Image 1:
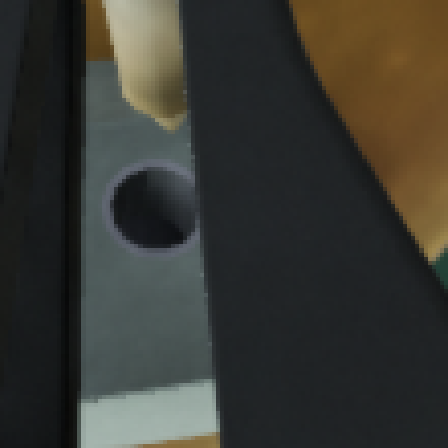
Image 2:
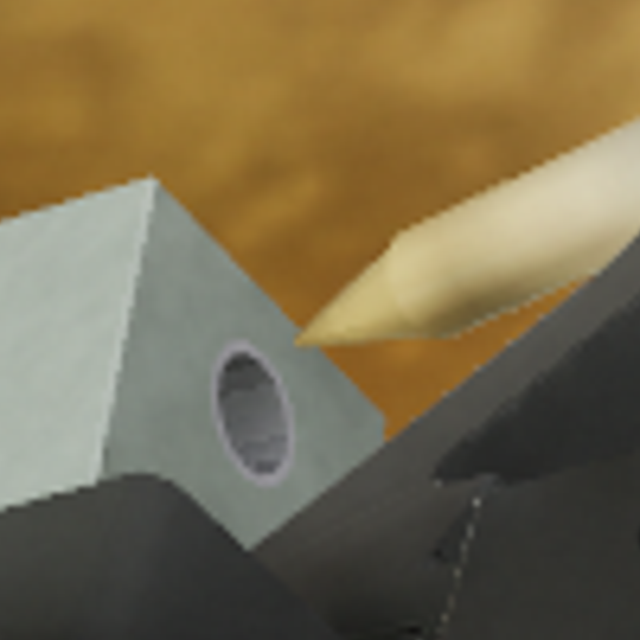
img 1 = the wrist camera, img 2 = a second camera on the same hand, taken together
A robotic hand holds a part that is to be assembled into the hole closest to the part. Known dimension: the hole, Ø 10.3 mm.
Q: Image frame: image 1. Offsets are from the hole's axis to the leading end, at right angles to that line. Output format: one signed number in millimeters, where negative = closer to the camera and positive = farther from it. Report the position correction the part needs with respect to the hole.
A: -10
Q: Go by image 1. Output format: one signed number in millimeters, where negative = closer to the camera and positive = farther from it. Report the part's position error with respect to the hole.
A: 10
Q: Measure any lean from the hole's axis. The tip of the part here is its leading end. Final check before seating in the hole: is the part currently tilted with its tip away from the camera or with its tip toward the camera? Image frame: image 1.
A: It is tilted with its tip 2° toward the camera.
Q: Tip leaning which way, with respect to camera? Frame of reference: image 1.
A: Toward the camera.
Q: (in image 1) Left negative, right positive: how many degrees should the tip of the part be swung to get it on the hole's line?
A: -8°
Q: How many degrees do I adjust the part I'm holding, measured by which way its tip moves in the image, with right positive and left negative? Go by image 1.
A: -8°
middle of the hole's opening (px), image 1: [156, 208]
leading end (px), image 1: [173, 127]
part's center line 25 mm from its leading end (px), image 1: [156, 30]
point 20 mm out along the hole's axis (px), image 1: [169, 150]
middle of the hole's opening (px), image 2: [253, 413]
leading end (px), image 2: [298, 342]
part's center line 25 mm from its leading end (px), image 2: [542, 231]
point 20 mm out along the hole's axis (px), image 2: [468, 360]
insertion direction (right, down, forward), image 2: [-0.89, 0.32, 0.32]
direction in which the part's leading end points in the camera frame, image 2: [-0.83, 0.46, 0.32]
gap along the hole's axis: 1 mm
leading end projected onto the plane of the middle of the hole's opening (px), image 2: [290, 344]
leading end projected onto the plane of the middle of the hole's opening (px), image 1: [172, 130]
